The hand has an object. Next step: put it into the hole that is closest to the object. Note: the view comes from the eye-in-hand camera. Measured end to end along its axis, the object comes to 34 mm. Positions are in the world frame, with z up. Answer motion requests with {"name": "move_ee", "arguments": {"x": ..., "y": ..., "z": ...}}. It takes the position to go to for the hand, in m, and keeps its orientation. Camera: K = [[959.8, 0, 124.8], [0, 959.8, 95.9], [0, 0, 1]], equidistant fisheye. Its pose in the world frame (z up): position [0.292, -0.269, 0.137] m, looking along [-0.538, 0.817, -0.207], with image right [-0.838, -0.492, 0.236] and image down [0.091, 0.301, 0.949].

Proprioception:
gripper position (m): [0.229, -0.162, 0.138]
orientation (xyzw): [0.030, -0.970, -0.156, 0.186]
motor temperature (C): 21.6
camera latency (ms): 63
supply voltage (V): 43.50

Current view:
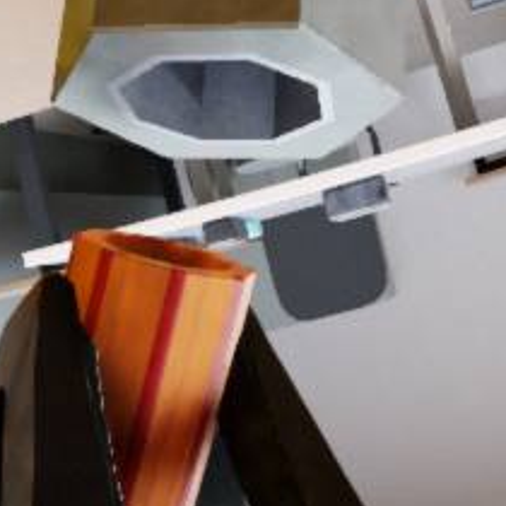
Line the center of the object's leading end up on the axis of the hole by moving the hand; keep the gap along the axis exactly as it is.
{"name": "move_ee", "arguments": {"x": 0.230, "y": -0.173, "z": 0.138}}
